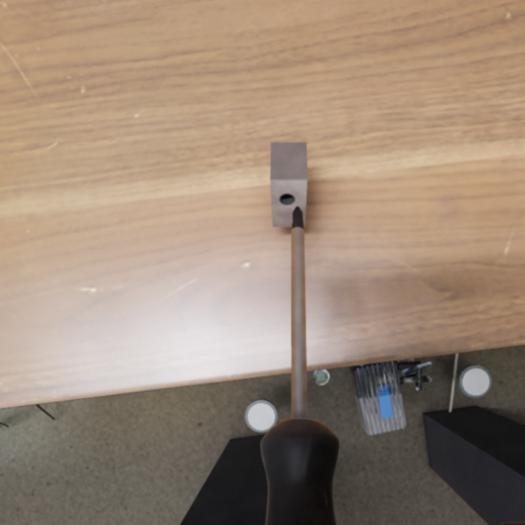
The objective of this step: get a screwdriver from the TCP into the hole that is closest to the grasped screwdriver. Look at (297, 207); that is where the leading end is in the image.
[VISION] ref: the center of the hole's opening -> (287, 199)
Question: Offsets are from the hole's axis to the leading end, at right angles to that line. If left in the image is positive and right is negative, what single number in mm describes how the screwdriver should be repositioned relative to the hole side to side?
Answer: +5 mm

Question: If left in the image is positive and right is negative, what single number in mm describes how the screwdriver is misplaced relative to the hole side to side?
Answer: -5 mm

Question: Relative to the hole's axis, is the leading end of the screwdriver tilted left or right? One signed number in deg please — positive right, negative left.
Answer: +1

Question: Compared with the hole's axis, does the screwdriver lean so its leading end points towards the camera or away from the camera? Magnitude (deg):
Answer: towards, 1°

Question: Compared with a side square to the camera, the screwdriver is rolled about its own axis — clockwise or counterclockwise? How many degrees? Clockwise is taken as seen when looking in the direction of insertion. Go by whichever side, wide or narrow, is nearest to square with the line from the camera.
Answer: clockwise, 1°
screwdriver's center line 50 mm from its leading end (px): (298, 300)
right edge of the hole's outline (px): (294, 199)
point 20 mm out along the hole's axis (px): (287, 232)
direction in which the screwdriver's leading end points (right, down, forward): [0.00, -0.91, 0.41]
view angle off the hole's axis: 46°
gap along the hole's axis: 5 mm
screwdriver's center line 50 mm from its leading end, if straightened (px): (299, 299)
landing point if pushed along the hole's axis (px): (297, 198)
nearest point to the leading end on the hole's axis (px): (287, 207)
